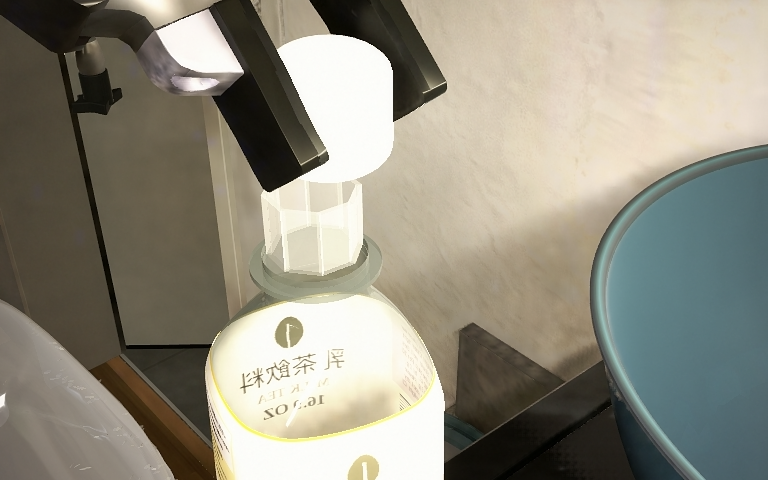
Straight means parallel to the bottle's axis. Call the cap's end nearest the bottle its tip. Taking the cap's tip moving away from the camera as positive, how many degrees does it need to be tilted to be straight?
-12°
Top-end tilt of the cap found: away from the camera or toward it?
The top end is tilted 12° toward the camera.
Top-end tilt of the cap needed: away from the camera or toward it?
The top end needs tilting 12° away from the camera.
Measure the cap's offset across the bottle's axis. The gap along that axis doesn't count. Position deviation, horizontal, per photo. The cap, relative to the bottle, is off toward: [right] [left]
Right
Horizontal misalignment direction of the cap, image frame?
right
